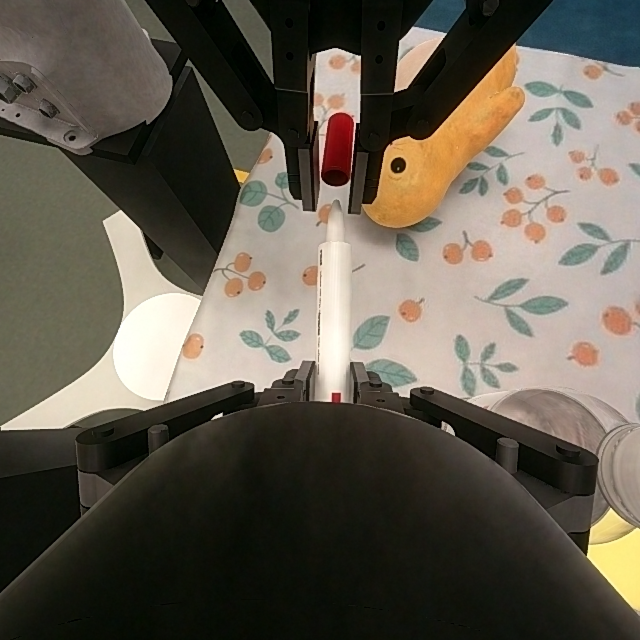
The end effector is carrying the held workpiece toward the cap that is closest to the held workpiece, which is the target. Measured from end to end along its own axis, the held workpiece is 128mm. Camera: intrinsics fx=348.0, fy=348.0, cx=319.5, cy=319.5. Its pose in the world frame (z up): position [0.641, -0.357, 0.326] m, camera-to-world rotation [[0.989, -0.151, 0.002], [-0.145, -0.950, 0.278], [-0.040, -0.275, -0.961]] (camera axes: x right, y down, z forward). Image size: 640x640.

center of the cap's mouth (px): (335, 178)
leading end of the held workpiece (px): (336, 200)
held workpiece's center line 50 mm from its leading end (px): (334, 291)
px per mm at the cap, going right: 1.8
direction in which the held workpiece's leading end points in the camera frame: [0.03, -0.99, 0.14]
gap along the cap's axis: 13.9 mm
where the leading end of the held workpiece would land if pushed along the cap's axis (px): (338, 178)

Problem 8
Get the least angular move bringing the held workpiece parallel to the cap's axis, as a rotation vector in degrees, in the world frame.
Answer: [-7, 2, -4]

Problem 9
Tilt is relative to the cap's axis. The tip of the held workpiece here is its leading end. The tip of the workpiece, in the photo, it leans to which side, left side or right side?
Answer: left

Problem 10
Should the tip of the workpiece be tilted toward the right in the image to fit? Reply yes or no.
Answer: yes

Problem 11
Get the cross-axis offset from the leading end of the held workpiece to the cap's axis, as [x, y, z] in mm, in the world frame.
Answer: [-1.6, 0.4, 0.0]

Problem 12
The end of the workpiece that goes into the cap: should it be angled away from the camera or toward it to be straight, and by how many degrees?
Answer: Away from the camera, 7°

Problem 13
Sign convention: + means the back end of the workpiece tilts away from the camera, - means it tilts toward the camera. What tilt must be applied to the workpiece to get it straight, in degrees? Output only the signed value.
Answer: -7

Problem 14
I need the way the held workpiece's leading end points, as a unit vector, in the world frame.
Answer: [0.18, 0.97, 0.14]

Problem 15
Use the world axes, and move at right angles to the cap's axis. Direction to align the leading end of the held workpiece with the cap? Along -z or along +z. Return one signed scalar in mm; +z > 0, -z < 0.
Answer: 0.0
